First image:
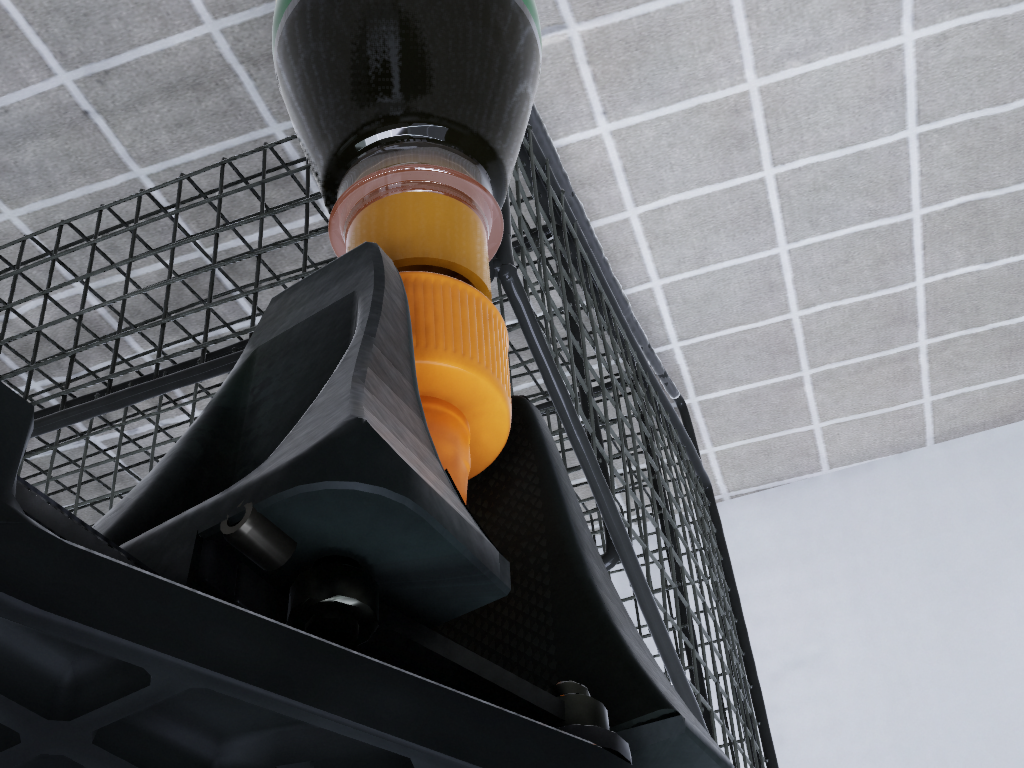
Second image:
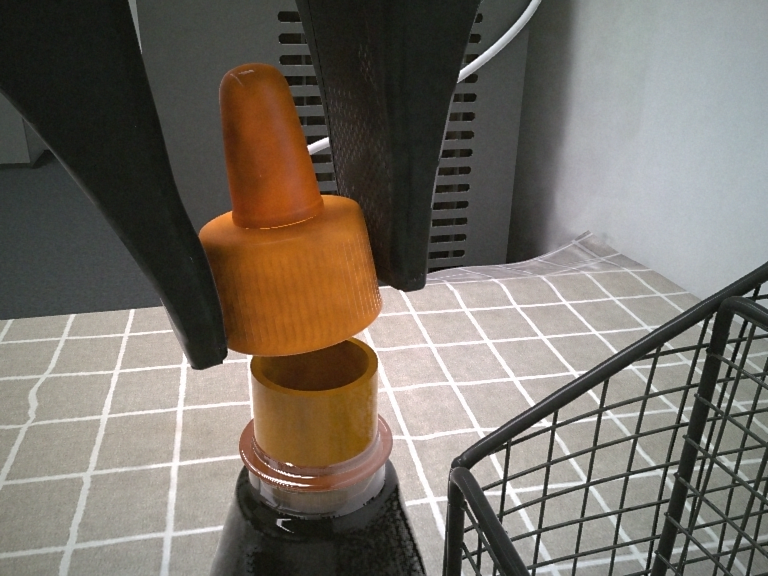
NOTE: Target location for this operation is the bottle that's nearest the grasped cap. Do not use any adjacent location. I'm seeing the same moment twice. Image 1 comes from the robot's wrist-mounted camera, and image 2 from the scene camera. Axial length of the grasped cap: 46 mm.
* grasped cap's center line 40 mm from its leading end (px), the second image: (257, 101)
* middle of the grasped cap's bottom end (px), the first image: (412, 346)
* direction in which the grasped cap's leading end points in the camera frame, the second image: [0.13, 0.92, 0.38]
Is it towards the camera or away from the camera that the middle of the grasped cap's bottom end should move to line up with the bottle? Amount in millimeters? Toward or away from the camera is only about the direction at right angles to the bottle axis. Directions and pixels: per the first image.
away, 2.3 mm
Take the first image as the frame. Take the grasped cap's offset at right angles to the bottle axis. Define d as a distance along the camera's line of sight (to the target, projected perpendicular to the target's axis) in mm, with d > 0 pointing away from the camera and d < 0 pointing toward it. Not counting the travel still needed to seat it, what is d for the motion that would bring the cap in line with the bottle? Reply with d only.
2.3
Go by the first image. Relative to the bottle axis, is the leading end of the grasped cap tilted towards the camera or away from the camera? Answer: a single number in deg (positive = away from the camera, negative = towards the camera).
9
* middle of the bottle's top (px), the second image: (314, 361)
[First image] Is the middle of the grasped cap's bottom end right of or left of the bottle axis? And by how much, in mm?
left, 1.6 mm
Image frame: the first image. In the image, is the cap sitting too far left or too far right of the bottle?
Left
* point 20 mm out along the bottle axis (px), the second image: (313, 267)
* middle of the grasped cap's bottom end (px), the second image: (300, 316)
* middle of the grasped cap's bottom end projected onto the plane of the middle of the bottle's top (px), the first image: (410, 299)
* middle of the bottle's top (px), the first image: (419, 308)
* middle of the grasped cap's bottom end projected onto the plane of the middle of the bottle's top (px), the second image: (301, 364)
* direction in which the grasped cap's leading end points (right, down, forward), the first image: [-0.10, -0.68, 0.73]
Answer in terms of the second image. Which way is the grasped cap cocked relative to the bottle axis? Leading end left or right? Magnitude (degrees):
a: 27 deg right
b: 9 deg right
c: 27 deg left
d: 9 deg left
b
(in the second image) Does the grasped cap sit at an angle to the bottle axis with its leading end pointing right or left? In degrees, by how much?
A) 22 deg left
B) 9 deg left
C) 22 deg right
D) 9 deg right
D
